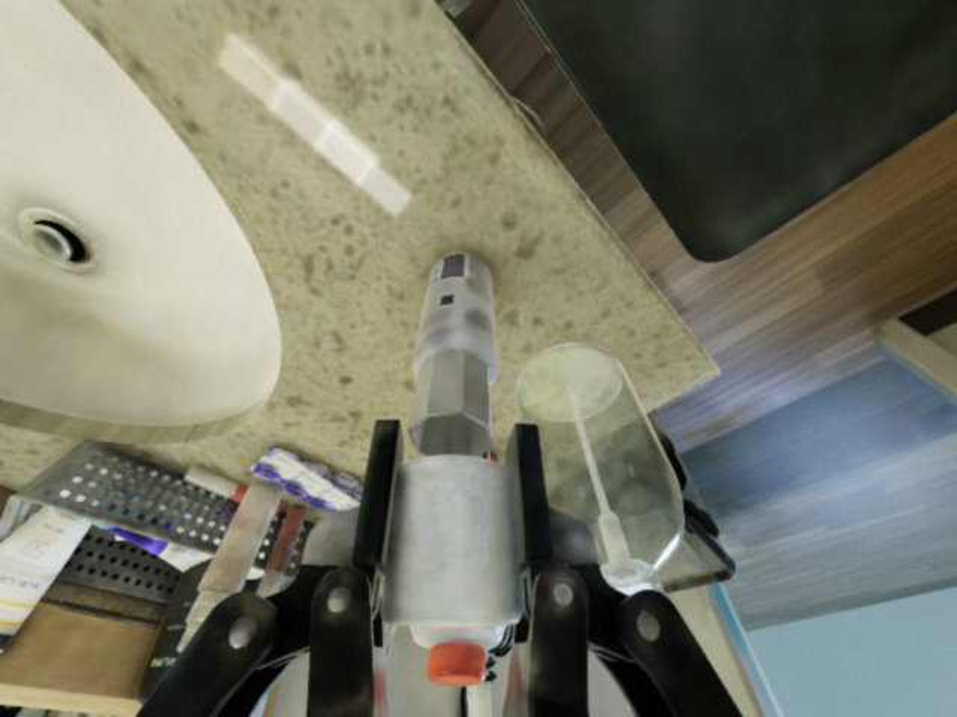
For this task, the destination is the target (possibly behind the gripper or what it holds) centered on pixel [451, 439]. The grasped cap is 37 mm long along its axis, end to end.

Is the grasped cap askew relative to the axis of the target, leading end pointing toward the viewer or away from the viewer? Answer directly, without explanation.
toward
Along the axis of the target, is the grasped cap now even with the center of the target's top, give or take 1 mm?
no
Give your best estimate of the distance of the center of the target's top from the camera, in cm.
13.5 cm
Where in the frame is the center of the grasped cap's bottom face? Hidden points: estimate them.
(454,475)
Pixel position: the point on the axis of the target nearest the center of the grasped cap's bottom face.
(448,486)
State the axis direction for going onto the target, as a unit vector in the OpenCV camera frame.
[0.00, -0.64, 0.77]
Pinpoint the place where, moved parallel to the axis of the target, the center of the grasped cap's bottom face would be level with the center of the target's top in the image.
(457,427)
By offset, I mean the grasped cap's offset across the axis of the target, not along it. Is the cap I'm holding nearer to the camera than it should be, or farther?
It's nearer than it should be.
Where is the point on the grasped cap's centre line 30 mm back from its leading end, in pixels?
(450,592)
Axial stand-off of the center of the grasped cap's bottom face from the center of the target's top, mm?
18.4 mm
